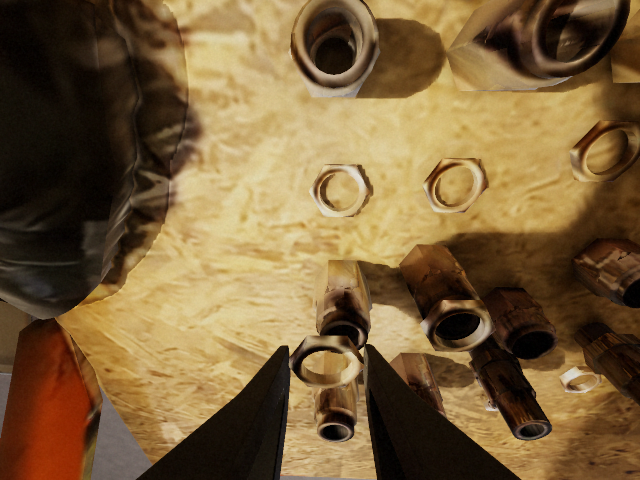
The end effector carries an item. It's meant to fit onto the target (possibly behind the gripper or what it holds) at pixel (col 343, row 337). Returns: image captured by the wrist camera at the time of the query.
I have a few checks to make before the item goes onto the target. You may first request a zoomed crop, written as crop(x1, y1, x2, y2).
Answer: crop(260, 260, 390, 390)
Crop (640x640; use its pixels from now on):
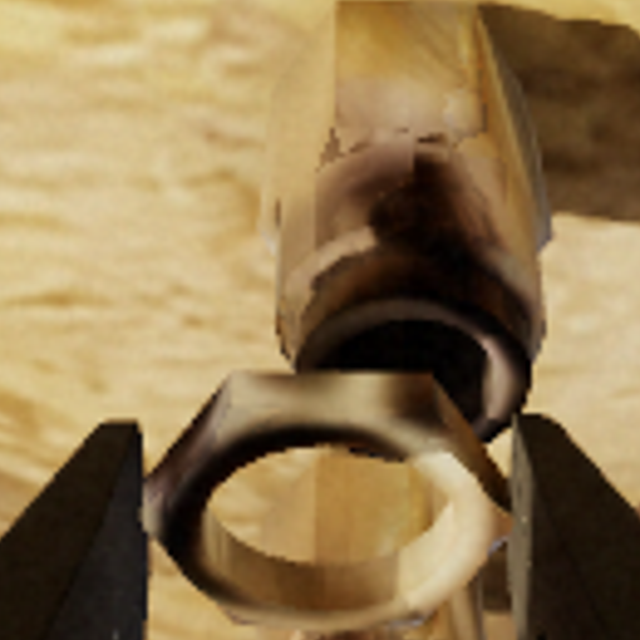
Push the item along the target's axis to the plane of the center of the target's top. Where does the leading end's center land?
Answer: x=331, y=343
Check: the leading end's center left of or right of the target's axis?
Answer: left
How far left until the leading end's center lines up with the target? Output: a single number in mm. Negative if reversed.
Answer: -7.1
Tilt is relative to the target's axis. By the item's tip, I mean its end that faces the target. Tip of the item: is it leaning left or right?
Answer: Left.
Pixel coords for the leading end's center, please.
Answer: x=327, y=486
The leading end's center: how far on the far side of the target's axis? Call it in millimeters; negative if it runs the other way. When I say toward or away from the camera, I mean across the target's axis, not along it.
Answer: -4.4
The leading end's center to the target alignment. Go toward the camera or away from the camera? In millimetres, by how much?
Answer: 4.4 mm away
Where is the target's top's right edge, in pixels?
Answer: x=533, y=381
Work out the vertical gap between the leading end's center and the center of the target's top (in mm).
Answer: 14.8
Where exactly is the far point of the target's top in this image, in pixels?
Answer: x=411, y=464
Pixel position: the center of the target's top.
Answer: x=412, y=380
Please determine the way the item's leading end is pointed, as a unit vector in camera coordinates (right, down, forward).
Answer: [0.01, -0.49, 0.87]
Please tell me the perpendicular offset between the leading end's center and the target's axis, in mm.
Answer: 8.4
